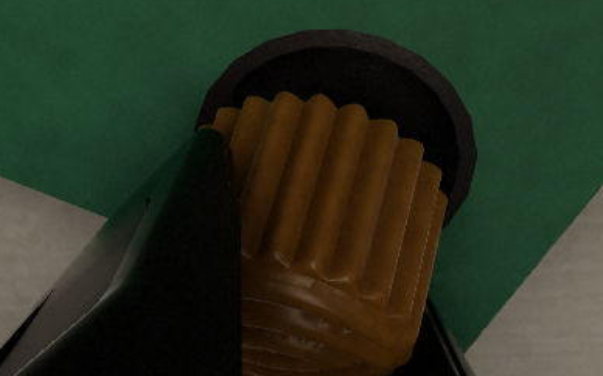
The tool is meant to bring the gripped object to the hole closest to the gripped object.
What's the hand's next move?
Swing the gripped object's back end 6° to the right and 18° nearer to the camera, pivoting on its leading end. Shift the gripped object 1.5 mm to the right. Then push it straight in.
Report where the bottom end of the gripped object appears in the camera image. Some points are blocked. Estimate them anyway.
[317, 186]
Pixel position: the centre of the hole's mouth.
[334, 161]
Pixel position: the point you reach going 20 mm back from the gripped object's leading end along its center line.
[274, 335]
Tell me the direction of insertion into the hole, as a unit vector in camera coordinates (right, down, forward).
[0.05, -0.53, 0.84]
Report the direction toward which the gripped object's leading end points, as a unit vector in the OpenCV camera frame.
[0.19, -0.75, 0.64]
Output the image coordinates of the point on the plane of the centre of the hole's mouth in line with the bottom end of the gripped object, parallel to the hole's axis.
[321, 163]
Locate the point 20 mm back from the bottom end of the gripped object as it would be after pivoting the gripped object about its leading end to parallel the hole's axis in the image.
[299, 296]
